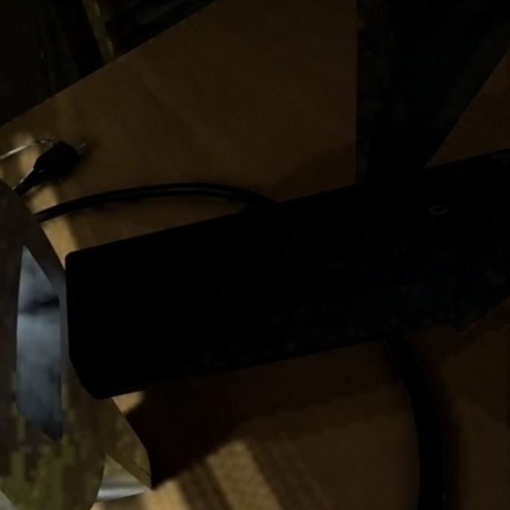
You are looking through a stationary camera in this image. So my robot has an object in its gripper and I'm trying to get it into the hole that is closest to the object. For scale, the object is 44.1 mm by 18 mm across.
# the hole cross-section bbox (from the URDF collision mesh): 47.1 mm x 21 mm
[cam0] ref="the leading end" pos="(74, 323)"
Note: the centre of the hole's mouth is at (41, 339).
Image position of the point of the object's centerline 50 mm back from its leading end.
(262, 280)

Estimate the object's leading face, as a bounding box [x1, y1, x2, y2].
[63, 257, 85, 394]

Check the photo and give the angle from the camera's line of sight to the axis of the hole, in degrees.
68°

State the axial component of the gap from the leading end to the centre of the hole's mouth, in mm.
4 mm

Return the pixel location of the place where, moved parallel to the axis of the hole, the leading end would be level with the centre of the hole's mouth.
(61, 327)

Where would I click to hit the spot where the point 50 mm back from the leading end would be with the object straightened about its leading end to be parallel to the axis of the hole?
(264, 262)

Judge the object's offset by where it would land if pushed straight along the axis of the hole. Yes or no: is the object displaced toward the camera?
No

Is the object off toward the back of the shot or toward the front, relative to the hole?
Toward the back

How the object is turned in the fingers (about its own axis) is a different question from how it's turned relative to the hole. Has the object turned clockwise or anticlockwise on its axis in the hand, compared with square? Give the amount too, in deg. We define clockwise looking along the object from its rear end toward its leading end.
Clockwise, 9°

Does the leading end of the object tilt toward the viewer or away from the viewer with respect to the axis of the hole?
Toward

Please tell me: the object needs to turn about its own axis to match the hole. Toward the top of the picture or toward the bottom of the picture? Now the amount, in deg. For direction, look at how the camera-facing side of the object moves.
Down, 9°

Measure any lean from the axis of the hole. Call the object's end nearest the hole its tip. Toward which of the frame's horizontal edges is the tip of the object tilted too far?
Toward the top edge

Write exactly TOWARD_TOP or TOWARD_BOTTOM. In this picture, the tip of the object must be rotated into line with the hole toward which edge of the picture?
TOWARD_BOTTOM
